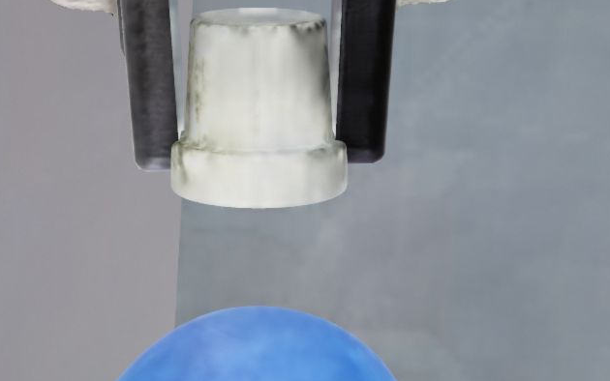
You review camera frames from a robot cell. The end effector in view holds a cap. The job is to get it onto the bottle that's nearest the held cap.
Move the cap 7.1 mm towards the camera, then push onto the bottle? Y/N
No. That move goes the wrong way. Swing the cap's tail end 3° right, pivoting on its leading end. Shift the cap 7.1 mm away from the camera. Then guide it straight on.
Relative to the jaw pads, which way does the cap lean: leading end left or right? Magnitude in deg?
1° left
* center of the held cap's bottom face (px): (259, 187)
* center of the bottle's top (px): (256, 315)
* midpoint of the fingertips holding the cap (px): (257, 127)
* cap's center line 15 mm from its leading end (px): (258, 85)
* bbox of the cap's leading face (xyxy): [171, 168, 346, 209]
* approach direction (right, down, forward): [-0.07, 0.96, 0.28]
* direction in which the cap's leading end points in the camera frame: [-0.01, 0.96, 0.26]
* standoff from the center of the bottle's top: 21.8 mm
